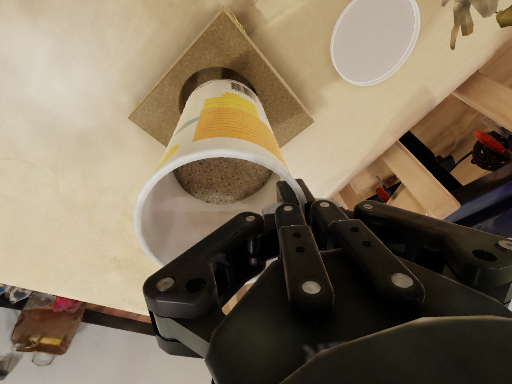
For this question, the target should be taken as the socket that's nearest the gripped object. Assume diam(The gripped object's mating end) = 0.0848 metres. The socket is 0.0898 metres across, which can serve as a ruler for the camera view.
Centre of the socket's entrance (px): (219, 109)
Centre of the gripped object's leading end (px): (225, 121)
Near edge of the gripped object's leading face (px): (226, 78)
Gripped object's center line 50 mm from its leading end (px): (225, 139)
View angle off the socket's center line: 24 degrees
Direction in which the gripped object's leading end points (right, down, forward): [-0.09, -0.53, 0.84]

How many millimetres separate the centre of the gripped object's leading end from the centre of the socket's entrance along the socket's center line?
Hard to tell from this far: about 11 to 44 mm. A closer look would help.
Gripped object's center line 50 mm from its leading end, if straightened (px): (225, 146)

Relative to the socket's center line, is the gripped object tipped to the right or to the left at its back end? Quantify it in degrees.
0 degrees

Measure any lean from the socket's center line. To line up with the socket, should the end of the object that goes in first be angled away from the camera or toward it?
toward

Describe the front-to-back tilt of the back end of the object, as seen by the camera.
Leaning toward the camera
